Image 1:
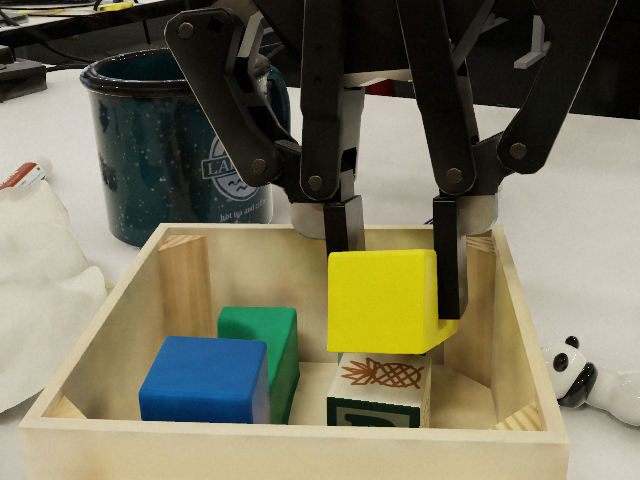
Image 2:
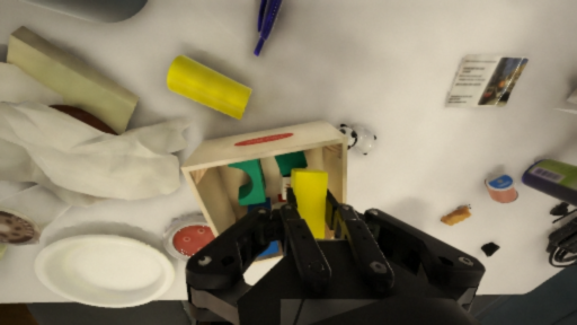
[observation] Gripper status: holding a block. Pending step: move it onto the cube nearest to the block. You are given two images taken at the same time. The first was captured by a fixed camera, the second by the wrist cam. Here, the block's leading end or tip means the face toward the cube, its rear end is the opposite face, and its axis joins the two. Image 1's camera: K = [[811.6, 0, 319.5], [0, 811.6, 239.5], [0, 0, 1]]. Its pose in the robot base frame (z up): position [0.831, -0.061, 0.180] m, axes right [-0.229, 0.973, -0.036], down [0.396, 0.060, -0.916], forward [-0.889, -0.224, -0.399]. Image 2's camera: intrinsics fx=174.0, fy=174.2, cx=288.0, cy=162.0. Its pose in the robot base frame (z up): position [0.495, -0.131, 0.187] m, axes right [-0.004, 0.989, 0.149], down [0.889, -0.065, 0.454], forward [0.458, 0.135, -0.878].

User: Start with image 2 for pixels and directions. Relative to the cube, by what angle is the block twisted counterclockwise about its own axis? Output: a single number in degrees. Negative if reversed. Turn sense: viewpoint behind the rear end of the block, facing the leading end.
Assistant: -3.3
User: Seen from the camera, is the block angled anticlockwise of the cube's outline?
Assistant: No
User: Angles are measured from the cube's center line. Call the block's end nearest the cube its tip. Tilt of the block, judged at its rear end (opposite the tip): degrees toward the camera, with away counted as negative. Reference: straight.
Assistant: 24.1°
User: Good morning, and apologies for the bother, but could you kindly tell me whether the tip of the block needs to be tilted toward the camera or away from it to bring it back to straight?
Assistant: Toward
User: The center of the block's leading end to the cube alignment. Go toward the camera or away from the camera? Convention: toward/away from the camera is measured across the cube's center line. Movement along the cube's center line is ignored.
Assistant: Toward
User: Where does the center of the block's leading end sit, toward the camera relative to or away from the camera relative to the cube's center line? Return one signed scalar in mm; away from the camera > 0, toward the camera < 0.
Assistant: 3.7
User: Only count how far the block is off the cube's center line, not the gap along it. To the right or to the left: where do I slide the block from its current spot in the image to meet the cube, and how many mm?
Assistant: To the left, 5.0 mm
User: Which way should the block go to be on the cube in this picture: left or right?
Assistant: left
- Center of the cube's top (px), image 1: [380, 374]
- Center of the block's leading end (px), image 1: [397, 341]
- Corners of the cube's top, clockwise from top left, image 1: [345, 346], [433, 355], [421, 407], [323, 396]
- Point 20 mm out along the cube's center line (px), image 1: [380, 321]
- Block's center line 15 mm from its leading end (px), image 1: [396, 294]
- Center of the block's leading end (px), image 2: [304, 197]
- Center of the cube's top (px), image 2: [296, 188]
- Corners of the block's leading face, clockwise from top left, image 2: [291, 168], [319, 169], [316, 225], [289, 225]
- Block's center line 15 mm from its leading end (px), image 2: [306, 201]
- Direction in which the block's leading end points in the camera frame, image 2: [-0.06, -0.06, 1.00]
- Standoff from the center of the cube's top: 14.3 mm
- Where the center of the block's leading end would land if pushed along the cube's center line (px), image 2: [301, 189]
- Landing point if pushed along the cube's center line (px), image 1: [397, 380]
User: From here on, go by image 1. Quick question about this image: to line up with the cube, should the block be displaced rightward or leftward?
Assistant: It should be displaced leftward.
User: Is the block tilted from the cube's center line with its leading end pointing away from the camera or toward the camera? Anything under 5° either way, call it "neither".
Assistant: Toward
